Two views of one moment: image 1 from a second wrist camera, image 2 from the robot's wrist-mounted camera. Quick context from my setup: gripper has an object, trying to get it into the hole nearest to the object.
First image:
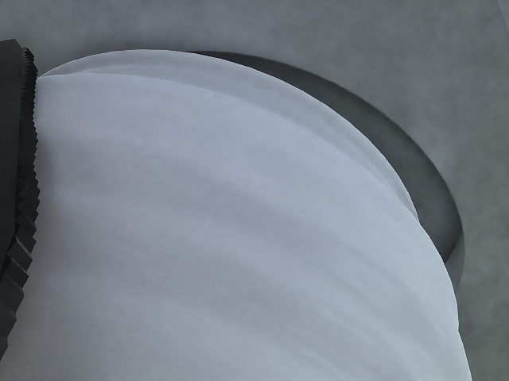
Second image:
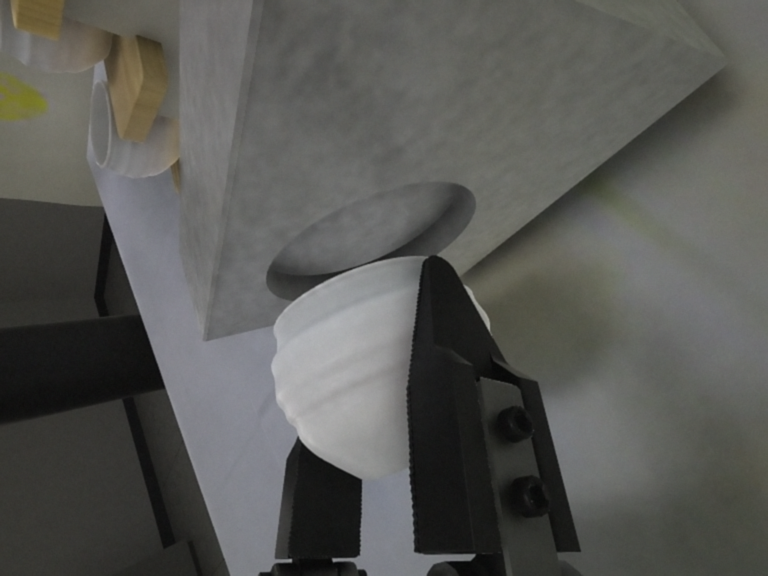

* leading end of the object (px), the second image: (363, 304)
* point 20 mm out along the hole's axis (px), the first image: (196, 353)
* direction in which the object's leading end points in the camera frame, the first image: [0.20, -0.66, 0.72]
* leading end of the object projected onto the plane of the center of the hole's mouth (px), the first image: (226, 185)
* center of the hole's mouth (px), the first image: (242, 242)
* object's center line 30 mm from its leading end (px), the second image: (401, 401)
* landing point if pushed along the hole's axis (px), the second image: (350, 271)
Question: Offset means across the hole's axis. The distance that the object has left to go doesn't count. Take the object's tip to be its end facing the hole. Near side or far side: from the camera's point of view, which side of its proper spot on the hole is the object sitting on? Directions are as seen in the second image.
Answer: Far side
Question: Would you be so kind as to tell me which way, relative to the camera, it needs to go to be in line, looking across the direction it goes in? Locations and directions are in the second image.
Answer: Toward the camera
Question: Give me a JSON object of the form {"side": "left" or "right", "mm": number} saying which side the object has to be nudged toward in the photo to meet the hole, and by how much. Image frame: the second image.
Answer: {"side": "right", "mm": 9}
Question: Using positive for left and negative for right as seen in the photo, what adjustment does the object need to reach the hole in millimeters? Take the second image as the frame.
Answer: -9 mm
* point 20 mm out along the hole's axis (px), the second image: (402, 314)
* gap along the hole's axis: 11 mm
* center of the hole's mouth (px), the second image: (375, 252)
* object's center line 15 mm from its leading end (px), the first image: (160, 344)
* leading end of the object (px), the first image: (199, 241)
